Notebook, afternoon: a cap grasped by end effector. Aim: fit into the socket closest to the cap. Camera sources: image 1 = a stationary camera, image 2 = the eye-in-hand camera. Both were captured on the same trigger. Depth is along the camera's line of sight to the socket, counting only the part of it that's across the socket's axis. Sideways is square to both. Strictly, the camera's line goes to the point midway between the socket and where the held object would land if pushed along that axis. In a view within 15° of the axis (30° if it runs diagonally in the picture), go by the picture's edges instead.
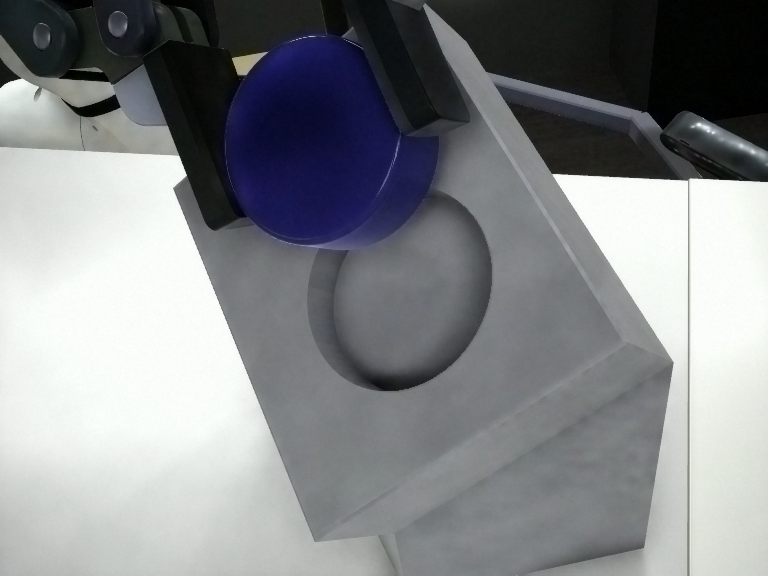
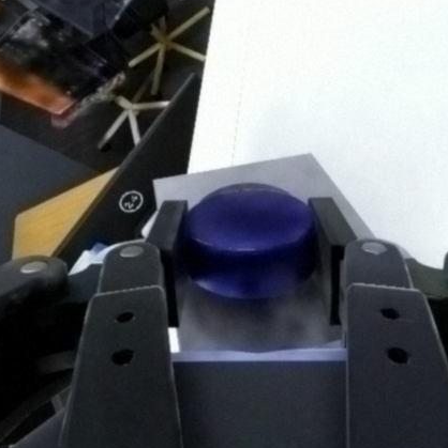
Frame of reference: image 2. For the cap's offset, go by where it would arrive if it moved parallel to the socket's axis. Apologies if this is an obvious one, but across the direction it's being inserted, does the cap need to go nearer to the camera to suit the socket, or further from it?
further

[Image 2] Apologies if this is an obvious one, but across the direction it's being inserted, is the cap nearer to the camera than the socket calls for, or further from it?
nearer

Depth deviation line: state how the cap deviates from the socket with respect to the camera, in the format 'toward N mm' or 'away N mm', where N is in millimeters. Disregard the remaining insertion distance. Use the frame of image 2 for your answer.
toward 28.8 mm

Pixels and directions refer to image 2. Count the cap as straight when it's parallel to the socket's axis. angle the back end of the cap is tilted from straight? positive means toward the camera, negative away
-12°

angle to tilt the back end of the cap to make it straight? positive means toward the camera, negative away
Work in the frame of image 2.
+12°
